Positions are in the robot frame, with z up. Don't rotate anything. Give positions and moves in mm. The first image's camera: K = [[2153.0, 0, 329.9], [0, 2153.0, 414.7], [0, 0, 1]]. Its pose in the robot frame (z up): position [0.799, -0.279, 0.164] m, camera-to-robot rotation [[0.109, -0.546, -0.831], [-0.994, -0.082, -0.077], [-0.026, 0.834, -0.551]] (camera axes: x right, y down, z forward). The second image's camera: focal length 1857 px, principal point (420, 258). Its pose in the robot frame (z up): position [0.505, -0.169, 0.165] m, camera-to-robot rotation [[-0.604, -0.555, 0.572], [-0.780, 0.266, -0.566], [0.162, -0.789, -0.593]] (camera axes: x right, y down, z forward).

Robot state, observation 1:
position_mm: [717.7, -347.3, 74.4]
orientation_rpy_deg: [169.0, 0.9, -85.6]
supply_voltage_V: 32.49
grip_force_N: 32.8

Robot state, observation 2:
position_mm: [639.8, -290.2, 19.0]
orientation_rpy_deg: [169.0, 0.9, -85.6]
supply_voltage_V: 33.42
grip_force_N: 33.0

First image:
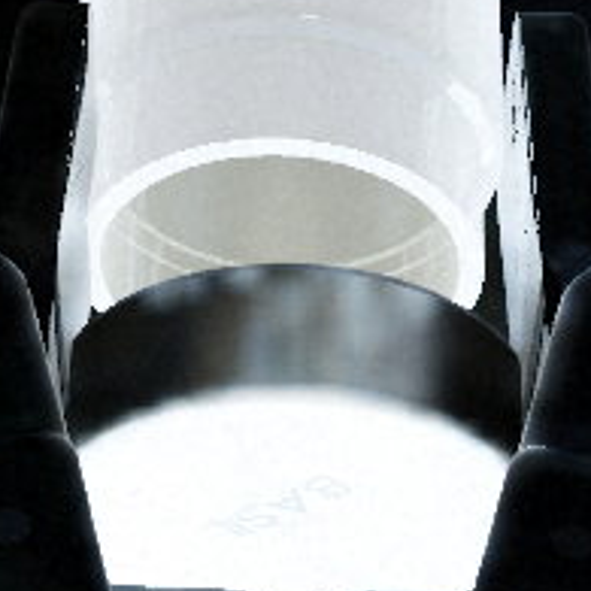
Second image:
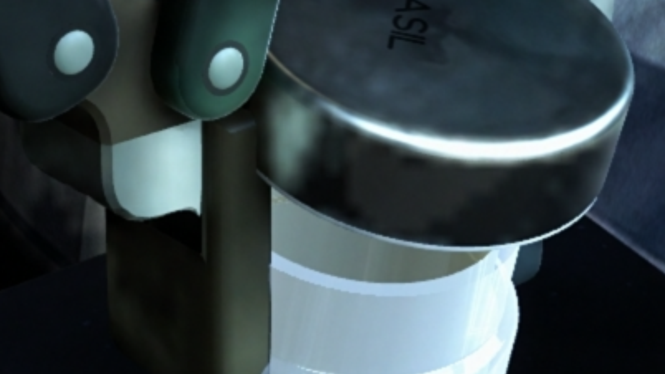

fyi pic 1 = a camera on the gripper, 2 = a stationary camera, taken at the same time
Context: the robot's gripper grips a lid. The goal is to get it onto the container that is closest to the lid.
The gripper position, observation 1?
[717.7, -347.3, 74.4]
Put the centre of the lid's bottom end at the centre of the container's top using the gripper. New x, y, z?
[644.3, -288.1, 8.1]
